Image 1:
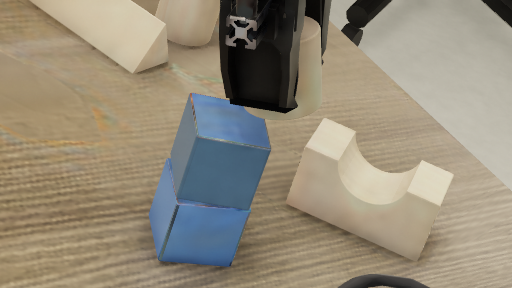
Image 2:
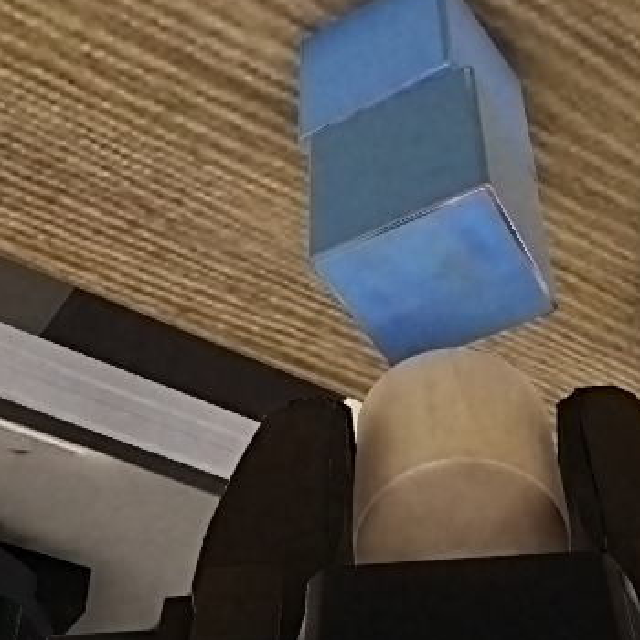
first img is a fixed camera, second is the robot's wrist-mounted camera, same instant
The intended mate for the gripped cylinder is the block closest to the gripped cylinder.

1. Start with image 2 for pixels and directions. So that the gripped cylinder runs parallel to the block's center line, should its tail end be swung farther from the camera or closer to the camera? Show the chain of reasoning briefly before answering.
If it were straight, the gripped cylinder would be seen about 52° from end-on
It's seen about 32° from end-on
Its tail end leans 52 - 32 = 20° closer to the camera, so its leading end points farther from the camera
=> Farther
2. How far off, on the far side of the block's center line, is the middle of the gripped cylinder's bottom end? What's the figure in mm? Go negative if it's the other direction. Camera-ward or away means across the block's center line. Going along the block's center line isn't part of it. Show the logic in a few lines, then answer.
Image 2: leading end at (452, 431), block at (438, 285)
Image 1: leading end at (282, 102), block at (230, 119)
Let g be the gap along the axis, d the offset away from image 2's camera, and s the offset to the right in image 2
s ≈ 0.1 mm
In image 2 it looks 22.3 mm out along the axis: 0.71 g + 0.7 d = 22.3
In image 1 it looks 16.1 mm across the axis (right is positive): 0.99 d + 0.1 s = 16.1
Solving: g = 15.4 mm, d = 16.3 mm
=> +16.3
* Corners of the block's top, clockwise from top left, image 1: (189, 91), (262, 105), (272, 149), (195, 135)
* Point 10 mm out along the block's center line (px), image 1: (237, 98)
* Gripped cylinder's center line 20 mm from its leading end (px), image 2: (458, 508)
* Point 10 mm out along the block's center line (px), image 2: (442, 334)
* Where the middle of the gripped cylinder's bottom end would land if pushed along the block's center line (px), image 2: (445, 356)
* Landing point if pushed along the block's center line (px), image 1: (270, 136)
